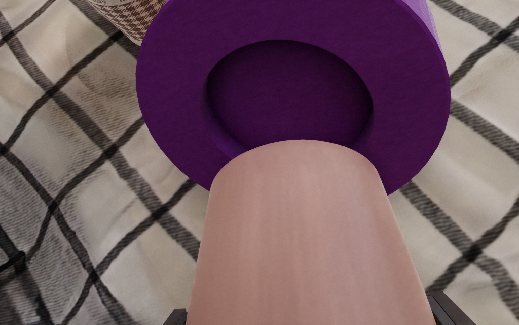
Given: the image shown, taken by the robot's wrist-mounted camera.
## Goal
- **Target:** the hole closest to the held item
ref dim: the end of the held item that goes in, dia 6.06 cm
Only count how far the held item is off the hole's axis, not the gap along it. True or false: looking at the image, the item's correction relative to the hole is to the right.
False

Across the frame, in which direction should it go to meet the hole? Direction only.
left

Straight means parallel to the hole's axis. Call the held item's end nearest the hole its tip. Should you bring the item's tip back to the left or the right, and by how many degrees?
The right, 11.1°

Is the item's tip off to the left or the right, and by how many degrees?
The left, 11.1°

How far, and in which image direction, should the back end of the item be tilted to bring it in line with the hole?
11.1° to the left

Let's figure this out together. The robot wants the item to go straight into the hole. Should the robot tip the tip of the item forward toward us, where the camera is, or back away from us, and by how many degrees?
Back away from us, 5.9 degrees.

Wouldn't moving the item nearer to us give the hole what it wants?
Yes

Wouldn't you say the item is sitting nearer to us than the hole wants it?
No

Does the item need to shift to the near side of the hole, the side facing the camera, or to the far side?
near
